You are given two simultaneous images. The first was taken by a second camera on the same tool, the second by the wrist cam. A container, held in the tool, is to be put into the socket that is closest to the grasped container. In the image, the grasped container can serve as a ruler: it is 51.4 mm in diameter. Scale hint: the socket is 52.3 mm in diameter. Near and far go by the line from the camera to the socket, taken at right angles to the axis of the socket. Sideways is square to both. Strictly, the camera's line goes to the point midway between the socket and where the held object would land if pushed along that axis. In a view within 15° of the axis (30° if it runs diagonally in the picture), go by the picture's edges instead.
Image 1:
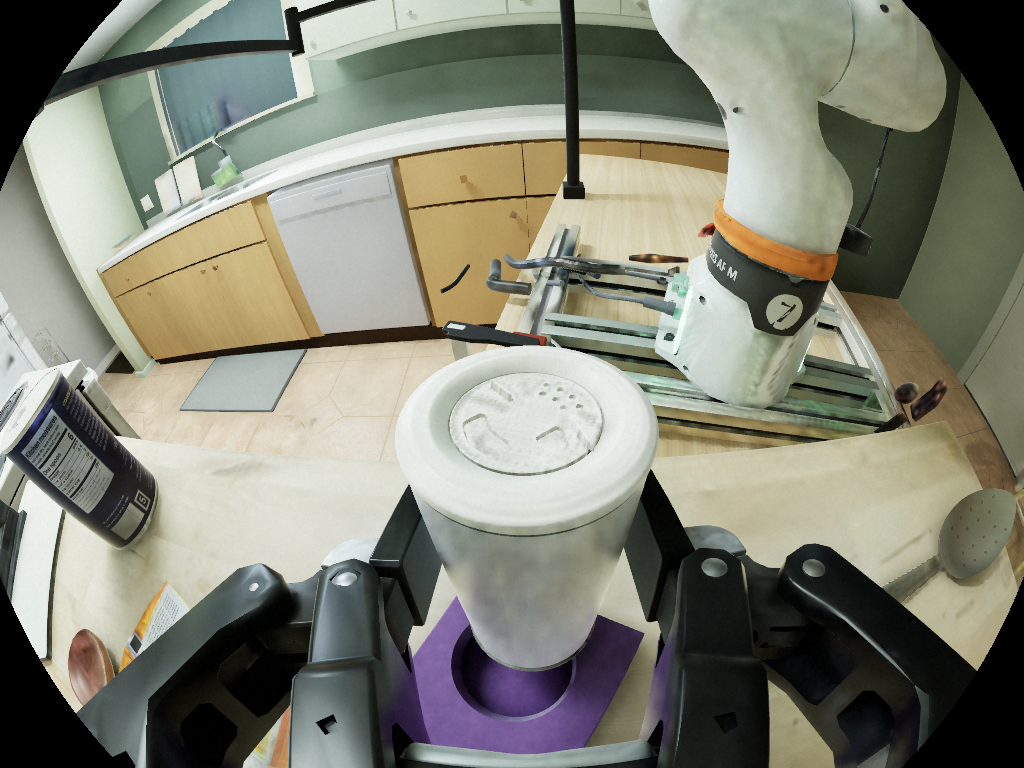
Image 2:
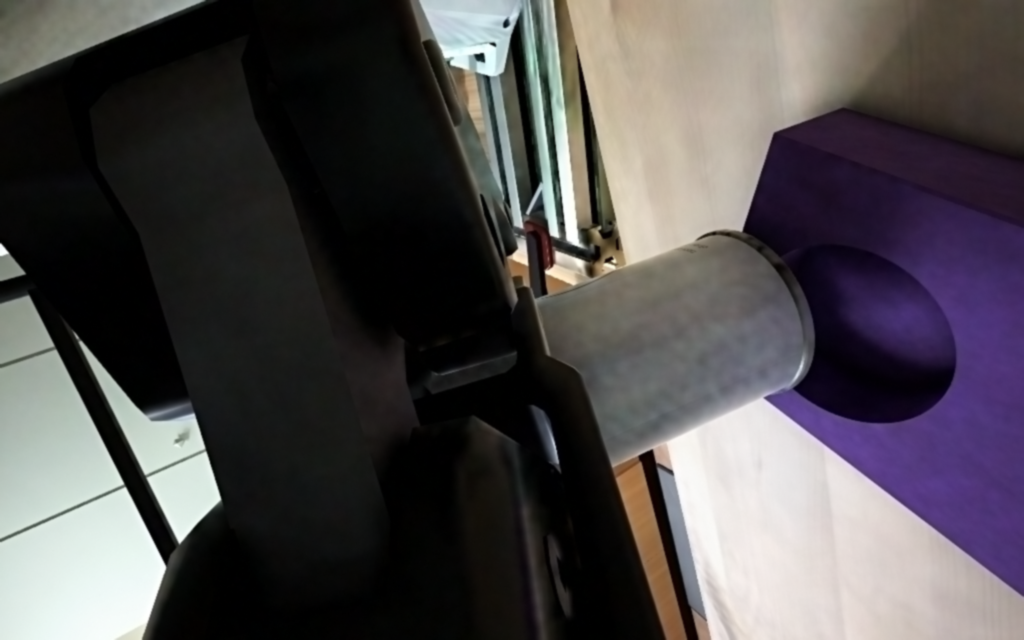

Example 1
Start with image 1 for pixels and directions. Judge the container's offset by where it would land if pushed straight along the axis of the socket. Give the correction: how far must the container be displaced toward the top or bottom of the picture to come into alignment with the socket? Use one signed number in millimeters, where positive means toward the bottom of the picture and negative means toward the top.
+22 mm
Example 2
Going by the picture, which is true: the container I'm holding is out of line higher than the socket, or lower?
higher
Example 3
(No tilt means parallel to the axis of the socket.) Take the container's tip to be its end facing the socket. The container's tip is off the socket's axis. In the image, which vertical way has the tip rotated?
Down
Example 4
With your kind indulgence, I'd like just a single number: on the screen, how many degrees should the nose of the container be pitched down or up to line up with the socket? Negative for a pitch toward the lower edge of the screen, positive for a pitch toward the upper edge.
+10°
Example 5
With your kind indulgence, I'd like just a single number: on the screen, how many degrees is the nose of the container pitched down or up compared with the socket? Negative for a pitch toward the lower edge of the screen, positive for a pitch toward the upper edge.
-10°
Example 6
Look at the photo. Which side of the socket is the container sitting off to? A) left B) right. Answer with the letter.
B
